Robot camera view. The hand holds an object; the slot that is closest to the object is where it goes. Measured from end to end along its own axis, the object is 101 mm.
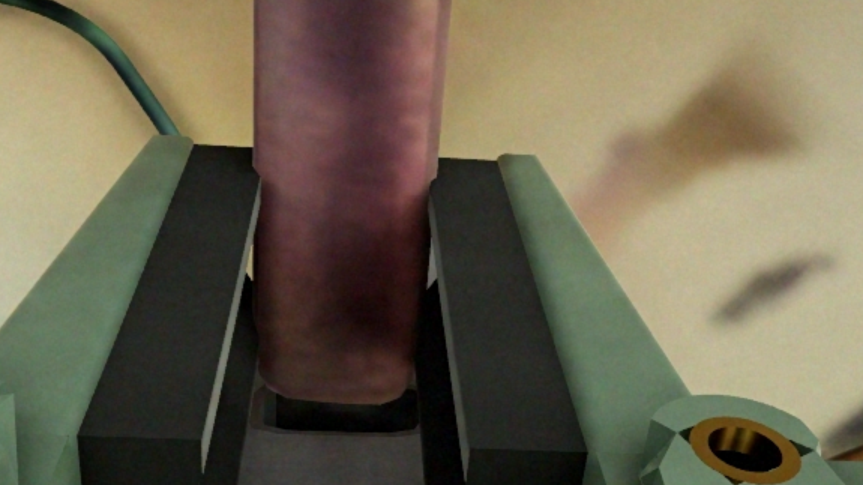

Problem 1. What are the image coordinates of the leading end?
(341, 392)
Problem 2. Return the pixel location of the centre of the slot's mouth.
(343, 407)
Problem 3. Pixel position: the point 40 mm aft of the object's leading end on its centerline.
(353, 41)
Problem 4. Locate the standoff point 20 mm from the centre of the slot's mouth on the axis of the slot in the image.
(349, 253)
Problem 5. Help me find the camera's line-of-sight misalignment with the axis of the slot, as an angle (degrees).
55°
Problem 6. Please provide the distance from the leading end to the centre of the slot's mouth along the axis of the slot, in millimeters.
3.9 mm
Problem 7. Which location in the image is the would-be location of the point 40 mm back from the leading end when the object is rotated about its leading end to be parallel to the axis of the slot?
(354, 41)
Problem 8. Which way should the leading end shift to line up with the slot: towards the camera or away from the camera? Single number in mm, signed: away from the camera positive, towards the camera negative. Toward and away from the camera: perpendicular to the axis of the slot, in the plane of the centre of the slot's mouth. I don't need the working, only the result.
2.6
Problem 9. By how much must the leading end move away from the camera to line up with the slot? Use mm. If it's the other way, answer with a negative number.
2.6
